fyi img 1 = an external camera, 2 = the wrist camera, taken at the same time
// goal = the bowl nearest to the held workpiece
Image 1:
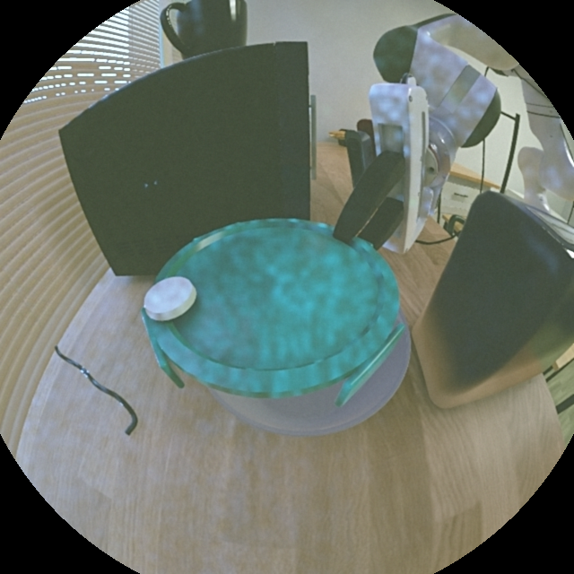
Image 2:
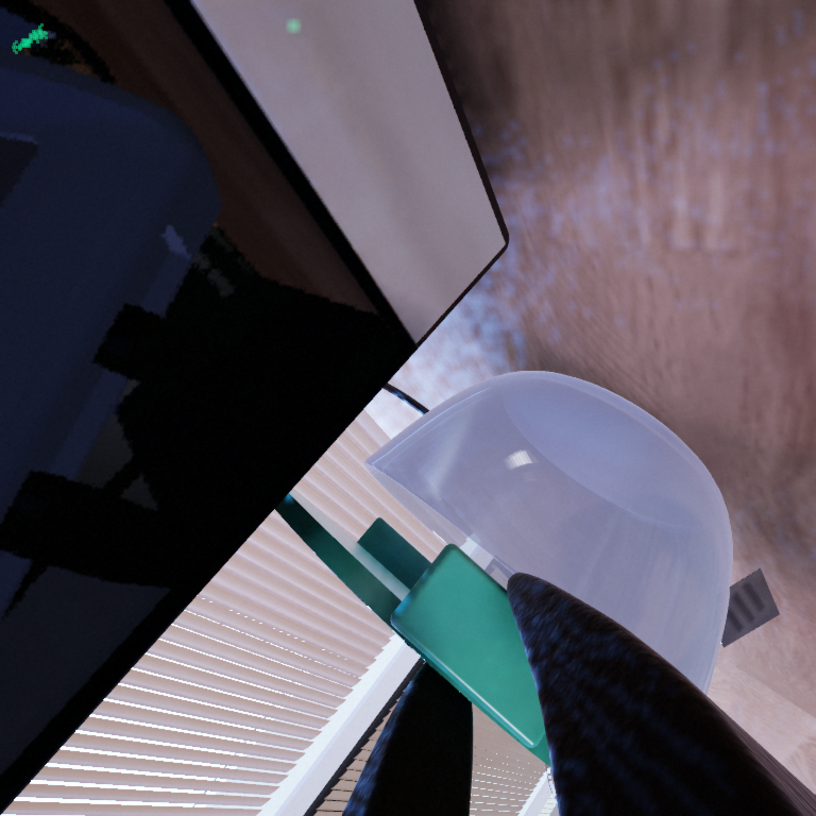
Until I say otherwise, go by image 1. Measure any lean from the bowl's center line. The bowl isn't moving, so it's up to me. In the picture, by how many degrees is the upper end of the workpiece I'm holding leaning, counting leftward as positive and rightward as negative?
-1.8°
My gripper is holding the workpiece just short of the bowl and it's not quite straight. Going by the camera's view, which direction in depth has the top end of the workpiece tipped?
Away from the camera
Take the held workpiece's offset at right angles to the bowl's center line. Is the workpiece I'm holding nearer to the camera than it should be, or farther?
It's farther than it should be.
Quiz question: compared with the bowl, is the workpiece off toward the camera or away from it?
Away from it
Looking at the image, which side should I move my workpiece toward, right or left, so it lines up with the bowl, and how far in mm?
Right, 18 mm
